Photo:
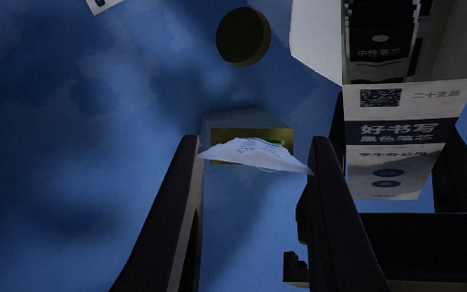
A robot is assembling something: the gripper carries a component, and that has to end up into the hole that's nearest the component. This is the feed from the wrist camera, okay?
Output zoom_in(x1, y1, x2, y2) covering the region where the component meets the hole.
zoom_in(210, 110, 310, 210)
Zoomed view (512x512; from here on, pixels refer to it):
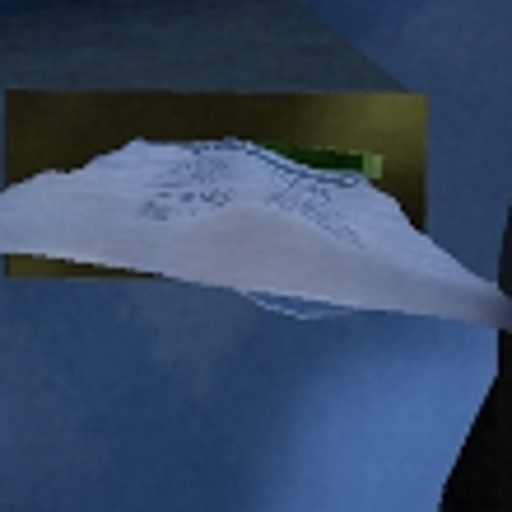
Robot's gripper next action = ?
It's lined up and straight, so push it straight in.
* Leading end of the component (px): (252,159)
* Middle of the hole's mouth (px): (254,157)
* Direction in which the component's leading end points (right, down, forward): [0.06, -0.04, 1.00]
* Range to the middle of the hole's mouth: 30.1 cm
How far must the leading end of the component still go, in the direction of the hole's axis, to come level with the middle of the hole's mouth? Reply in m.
Can't tell exactly when looking along the axis: probably 0.009 to 0.040 m. A look from the side would settle it.
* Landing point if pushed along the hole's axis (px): (249,154)
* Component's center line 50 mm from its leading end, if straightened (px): (258,173)
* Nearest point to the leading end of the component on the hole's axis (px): (257,162)
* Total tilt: 1 degree
